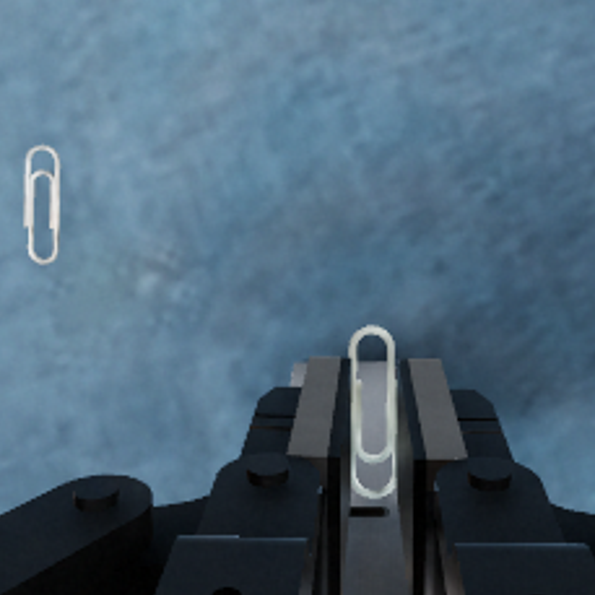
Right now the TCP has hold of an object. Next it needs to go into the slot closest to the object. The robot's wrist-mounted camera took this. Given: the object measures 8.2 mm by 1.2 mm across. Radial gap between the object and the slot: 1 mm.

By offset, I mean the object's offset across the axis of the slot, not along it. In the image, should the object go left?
Yes

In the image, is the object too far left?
No

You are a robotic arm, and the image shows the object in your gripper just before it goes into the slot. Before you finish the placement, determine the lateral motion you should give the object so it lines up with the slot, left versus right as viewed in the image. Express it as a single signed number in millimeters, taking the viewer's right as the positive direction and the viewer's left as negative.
-3.3 mm
